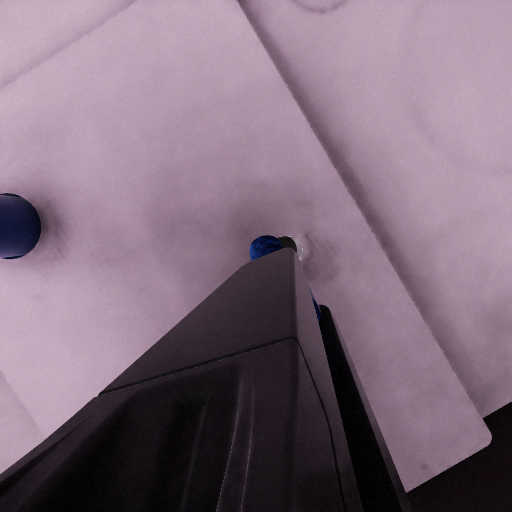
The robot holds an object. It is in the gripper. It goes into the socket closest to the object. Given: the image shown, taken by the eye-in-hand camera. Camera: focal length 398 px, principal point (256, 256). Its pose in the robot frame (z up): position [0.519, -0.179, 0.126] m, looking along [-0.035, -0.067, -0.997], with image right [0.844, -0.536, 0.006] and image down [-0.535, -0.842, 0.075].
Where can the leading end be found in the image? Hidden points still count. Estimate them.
(265, 249)

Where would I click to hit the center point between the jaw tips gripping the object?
(282, 286)

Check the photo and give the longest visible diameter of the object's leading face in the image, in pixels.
33 px

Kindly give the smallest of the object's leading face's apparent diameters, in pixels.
29 px

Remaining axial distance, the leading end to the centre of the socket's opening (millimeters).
Can't tell exactly from nearly end-on: about 5 to 17 mm. A look from the side would settle it.

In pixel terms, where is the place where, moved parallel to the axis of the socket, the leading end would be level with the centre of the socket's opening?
(264, 247)

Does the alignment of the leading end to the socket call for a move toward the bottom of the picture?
Yes

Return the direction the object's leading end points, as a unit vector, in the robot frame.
[0.13, 0.41, -0.90]

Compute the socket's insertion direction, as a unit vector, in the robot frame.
[0.00, 0.00, -1.00]

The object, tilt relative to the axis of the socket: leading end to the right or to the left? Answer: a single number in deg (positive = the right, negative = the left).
-6

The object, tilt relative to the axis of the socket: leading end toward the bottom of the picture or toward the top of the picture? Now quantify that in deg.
Up, 25°

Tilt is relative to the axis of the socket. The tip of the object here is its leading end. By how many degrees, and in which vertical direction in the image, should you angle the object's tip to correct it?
25° down

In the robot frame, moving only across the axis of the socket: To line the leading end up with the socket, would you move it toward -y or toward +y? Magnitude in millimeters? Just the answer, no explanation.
-y, 4.3 mm

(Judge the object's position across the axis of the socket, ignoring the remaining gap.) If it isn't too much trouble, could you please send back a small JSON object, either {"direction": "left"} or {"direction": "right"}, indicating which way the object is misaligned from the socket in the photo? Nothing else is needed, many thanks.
{"direction": "left"}

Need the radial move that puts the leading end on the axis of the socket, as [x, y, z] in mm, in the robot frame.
[3.8, -4.3, 0.0]
